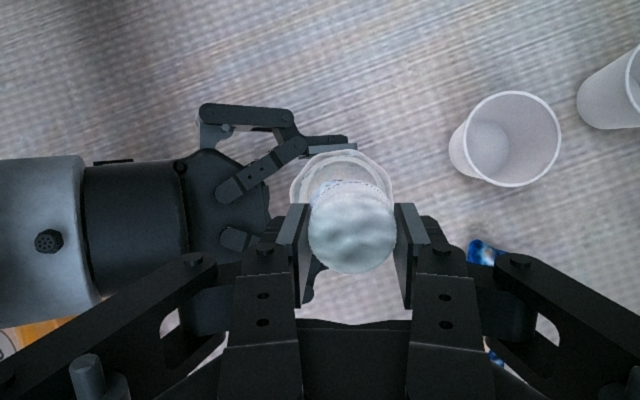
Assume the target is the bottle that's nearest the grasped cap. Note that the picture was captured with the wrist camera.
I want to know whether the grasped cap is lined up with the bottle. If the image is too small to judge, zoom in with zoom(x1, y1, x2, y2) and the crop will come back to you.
zoom(280, 130, 430, 280)
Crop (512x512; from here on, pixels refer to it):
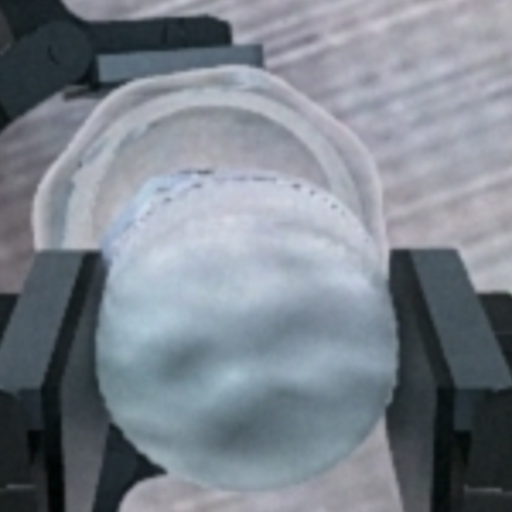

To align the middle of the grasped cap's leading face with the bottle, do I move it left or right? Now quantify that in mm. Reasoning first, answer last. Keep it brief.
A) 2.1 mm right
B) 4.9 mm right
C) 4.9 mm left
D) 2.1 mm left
Leading end at [245, 299], bottle at [203, 274]
Gap along the axis ≈ 8.2 mm
Pushed straight on, it lands at [244, 294]
Its miss has a component of 41.4 px right
Scale that way ≈ 8.45 px/mm
Offset = 41.4 / 8.45 = 4.9 mm
Answer: C

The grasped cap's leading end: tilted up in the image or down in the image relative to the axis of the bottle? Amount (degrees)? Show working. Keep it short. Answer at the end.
Leading end at [245, 299]
10 mm back along its center line: [245, 336]
If it were straight, that would be at [246, 306]
The difference has a component of 30.6 px down in the image
At about 9.39 px/mm, that's 30.6 / 9.39 = 3.3 mm
Its tail end leans asin(3.3 / 10) = 19° that way, so its leading end points up in the image
Answer: up, 19°

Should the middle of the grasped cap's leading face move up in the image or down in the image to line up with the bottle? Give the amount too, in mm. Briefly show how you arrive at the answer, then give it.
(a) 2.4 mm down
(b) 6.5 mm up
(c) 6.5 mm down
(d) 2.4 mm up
Leading end at [245, 299], bottle at [203, 274]
Gap along the axis ≈ 8.2 mm
Pushed straight on, it lands at [244, 294]
Its miss has a component of 19.9 px down in the image
Scale that way ≈ 8.42 px/mm
Offset = 19.9 / 8.42 = 2.4 mm
Answer: d

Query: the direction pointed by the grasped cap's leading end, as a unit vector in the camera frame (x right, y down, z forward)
[0.07, -0.36, 0.93]

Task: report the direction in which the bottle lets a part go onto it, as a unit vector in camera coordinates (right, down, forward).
[0.06, -0.03, 1.00]
